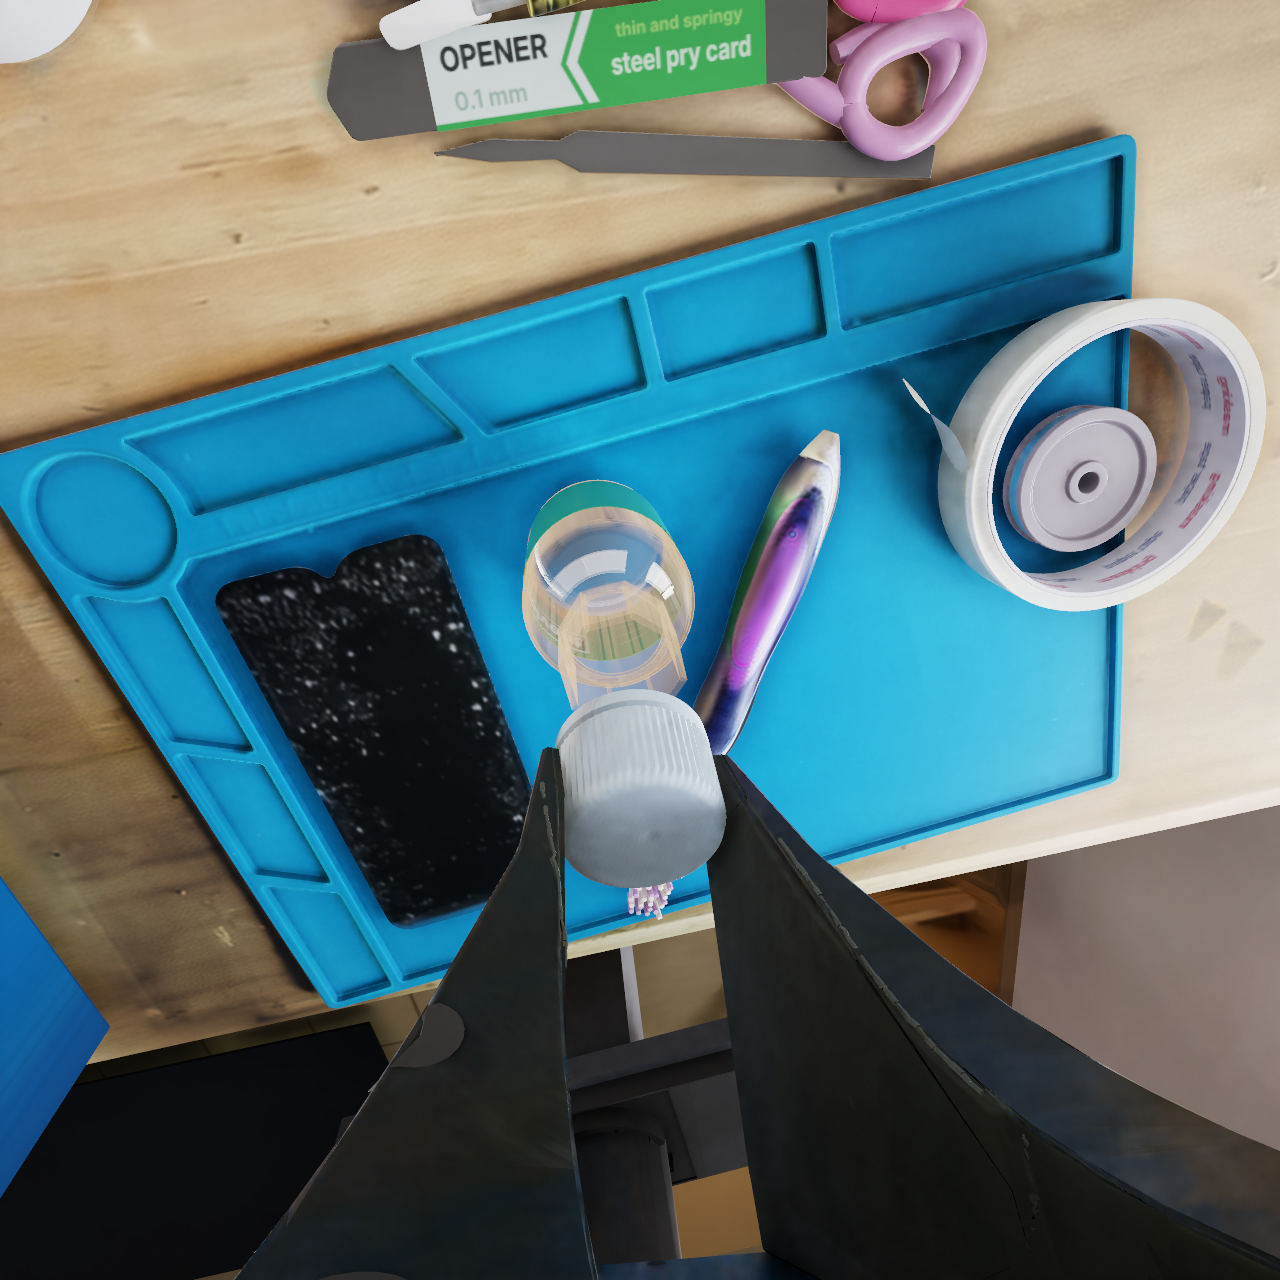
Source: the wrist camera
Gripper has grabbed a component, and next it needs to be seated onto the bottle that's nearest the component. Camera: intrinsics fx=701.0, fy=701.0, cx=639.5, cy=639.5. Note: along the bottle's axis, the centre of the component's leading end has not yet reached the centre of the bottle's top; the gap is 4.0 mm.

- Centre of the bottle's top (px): (623, 673)
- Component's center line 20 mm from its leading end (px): (641, 823)
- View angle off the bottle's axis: 27°
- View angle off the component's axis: 44°
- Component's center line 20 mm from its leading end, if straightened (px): (642, 807)
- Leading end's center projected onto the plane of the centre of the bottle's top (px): (629, 738)
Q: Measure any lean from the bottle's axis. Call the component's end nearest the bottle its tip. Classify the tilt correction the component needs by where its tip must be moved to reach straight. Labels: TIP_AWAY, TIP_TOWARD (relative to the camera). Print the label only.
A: TIP_AWAY
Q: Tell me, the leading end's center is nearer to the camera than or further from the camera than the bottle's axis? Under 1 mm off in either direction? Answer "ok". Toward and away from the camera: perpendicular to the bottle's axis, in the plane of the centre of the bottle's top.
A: Further
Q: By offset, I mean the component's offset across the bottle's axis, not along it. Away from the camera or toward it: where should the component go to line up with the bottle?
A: Toward it
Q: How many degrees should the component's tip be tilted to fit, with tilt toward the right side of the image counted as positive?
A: -2°
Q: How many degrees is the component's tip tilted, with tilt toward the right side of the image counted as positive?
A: 2°
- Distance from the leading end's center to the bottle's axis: 15.6 mm
